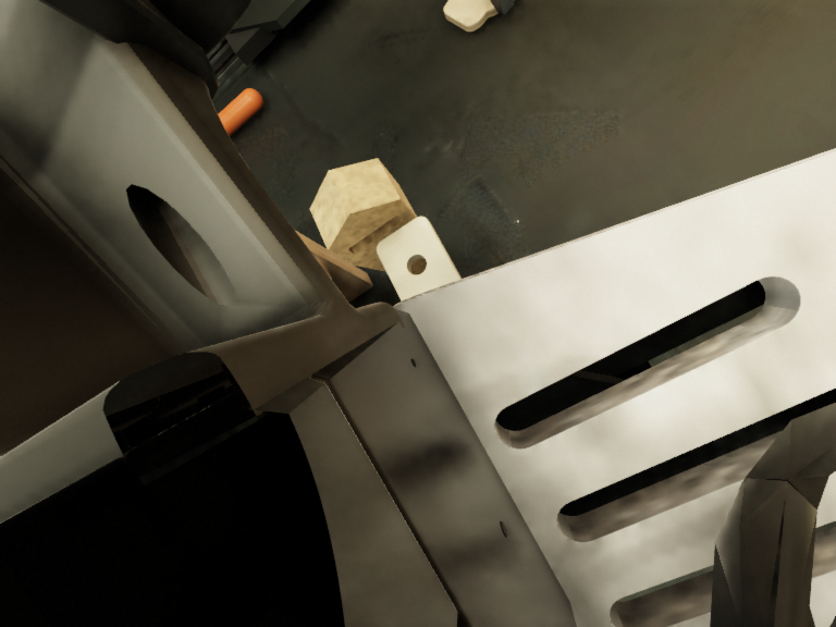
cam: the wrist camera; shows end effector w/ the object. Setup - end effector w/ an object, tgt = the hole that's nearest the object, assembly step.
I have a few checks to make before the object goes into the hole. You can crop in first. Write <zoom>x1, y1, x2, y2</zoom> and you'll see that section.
<zoom>300, 170, 470, 340</zoom>
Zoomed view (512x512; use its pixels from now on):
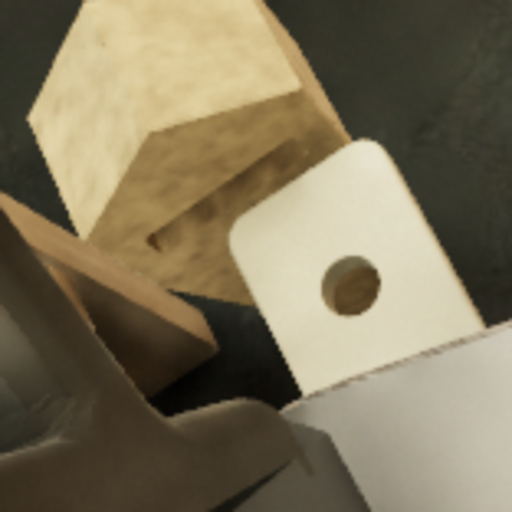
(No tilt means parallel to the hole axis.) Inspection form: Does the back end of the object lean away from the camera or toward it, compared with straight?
The back end leans 4° away from the camera.
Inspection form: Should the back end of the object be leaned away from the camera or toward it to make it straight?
The back end should be leaned 4° toward the camera.
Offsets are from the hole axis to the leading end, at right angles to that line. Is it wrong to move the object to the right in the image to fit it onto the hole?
Yes
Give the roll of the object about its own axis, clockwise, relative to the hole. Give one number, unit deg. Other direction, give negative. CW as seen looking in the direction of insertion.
+1
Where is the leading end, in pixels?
[300, 183]
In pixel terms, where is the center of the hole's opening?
[225, 197]
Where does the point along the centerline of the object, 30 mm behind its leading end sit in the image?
[379, 333]
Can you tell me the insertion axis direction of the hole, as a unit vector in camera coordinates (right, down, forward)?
[-0.42, -0.84, 0.34]
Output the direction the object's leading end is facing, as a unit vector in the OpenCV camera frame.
[-0.44, -0.86, 0.27]
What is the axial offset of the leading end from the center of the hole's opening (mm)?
4.7 mm
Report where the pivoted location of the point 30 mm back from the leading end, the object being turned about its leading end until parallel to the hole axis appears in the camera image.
[377, 328]
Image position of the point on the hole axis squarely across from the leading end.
[236, 218]
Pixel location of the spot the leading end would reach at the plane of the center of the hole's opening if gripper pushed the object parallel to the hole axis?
[288, 162]
